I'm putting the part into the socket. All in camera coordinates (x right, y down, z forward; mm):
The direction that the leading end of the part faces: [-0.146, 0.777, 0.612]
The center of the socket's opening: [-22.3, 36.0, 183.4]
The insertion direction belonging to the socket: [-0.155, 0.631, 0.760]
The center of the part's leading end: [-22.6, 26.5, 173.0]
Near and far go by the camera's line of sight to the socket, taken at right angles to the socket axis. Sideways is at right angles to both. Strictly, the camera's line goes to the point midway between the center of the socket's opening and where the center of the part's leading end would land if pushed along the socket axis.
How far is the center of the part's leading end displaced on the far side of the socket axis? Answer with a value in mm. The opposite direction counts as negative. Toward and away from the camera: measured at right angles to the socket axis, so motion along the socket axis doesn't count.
1
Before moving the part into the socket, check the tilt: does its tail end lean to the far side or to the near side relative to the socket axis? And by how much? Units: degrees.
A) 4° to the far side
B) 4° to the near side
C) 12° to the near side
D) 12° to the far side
D
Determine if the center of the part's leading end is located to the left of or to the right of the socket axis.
Left
